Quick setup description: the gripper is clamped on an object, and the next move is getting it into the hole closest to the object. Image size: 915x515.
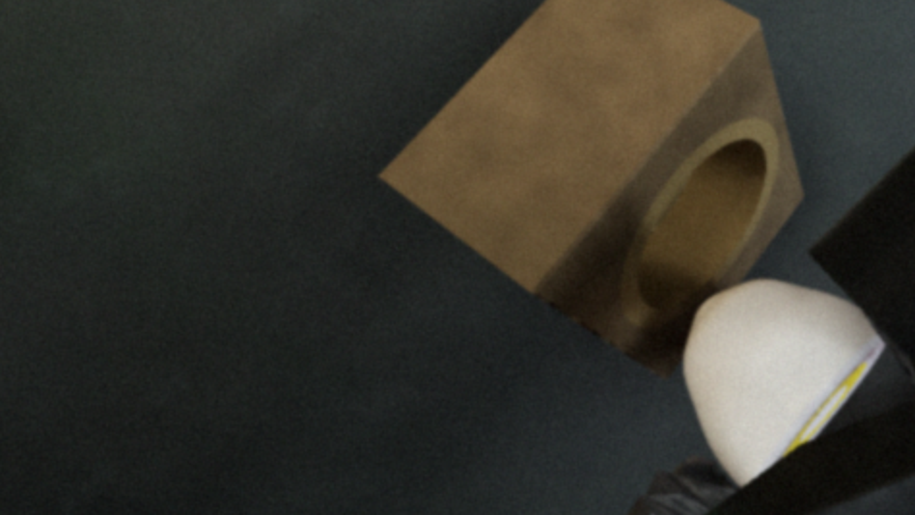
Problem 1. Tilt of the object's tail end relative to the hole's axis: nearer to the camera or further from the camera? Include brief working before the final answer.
If it were straight, the object would be seen about 69° from end-on
It's seen about 73° from end-on
Its tail end leans 73 - 69 = 4° further from the camera, so its leading end points nearer to the camera
Answer: Further
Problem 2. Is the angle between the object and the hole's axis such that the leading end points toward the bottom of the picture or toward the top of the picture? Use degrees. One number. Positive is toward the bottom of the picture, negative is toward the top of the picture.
-7
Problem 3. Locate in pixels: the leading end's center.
[703, 305]
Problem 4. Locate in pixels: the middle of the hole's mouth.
[706, 226]
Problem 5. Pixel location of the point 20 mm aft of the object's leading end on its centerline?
[778, 372]
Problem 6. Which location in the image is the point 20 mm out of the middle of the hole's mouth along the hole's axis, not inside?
[785, 277]
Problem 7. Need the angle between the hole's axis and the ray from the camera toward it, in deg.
66°
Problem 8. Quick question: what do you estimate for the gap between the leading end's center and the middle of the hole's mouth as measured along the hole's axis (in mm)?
9.3 mm
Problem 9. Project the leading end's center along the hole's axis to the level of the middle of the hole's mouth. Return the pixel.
[668, 280]
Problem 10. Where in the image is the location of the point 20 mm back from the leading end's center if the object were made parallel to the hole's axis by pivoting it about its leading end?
[785, 361]
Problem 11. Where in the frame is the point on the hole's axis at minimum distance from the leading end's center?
[742, 249]
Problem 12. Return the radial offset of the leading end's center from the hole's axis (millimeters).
13.5 mm
